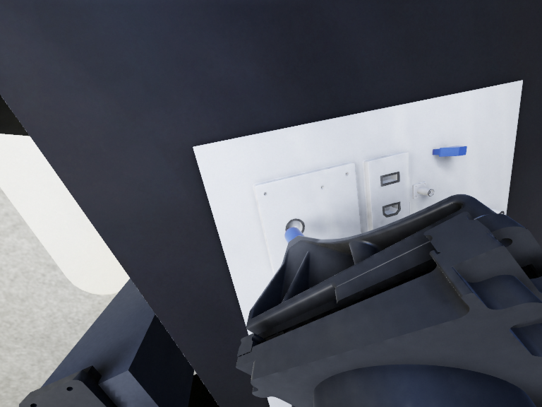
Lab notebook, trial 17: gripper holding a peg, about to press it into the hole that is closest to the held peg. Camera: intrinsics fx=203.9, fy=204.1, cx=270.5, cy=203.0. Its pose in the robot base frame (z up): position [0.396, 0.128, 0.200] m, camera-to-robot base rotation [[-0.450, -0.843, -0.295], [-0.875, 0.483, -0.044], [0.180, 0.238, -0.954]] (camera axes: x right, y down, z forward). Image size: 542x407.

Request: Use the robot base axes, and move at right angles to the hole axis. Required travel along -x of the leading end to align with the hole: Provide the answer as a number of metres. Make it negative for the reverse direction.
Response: +0.0086
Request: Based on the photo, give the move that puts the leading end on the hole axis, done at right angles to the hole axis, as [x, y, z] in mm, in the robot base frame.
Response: [-8.6, -7.7, 0.0]
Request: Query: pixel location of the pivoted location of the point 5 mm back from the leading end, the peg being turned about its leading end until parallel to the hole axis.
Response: [294, 237]
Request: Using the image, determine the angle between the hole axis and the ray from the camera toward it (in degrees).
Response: 27°
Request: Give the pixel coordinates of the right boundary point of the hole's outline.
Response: [302, 227]
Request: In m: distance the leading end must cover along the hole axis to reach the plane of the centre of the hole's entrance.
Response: 0.0269 m
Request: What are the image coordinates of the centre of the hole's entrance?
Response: [295, 228]
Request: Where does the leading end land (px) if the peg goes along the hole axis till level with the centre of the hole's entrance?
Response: [285, 225]
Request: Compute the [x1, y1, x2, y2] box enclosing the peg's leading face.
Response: [284, 226, 300, 242]
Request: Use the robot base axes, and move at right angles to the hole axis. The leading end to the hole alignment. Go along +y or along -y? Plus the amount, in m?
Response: -y, 0.0077 m
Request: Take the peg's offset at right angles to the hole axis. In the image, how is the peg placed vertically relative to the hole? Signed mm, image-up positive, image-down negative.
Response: +4.2 mm
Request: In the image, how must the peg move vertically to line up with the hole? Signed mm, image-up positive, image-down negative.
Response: -4.2 mm
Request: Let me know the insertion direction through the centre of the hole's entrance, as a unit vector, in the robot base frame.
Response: [0.00, 0.00, -1.00]
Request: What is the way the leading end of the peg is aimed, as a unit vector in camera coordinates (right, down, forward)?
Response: [-0.17, -0.23, 0.96]
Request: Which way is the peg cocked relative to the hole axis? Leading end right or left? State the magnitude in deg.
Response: Unclear from this view: probably between 15° left and 20° right. A closer look or another angle would help.
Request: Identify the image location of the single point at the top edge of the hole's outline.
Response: [295, 220]
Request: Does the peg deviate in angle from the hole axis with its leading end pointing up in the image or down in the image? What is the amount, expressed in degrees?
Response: Unclear from this view: somewhere between 14° up and 21° down. I'd look again from closer, or from another side.
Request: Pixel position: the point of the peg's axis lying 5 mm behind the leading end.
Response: [294, 237]
